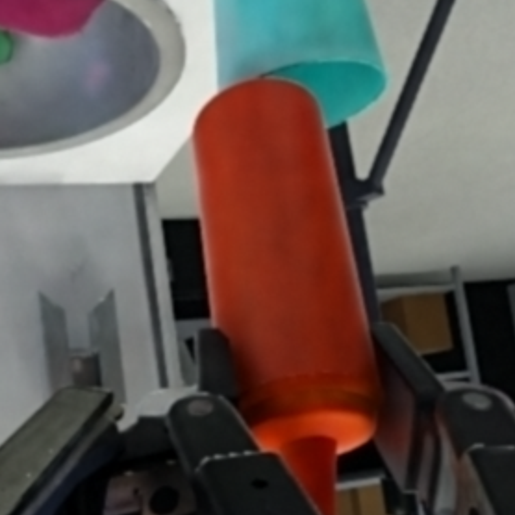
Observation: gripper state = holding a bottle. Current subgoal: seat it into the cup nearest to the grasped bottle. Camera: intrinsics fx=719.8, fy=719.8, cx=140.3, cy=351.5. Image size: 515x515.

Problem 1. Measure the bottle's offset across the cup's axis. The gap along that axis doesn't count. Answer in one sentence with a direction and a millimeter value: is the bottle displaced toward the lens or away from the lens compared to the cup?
It is displaced 13.1 mm toward the lens.

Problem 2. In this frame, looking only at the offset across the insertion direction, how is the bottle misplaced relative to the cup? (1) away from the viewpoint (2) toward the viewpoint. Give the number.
2

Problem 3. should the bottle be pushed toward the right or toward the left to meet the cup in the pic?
toward the right

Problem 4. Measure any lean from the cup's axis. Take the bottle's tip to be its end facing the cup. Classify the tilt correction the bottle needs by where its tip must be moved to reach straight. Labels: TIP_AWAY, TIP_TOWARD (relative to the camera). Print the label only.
TIP_TOWARD

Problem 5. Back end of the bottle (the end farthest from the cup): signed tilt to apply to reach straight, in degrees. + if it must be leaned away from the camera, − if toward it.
22.6°
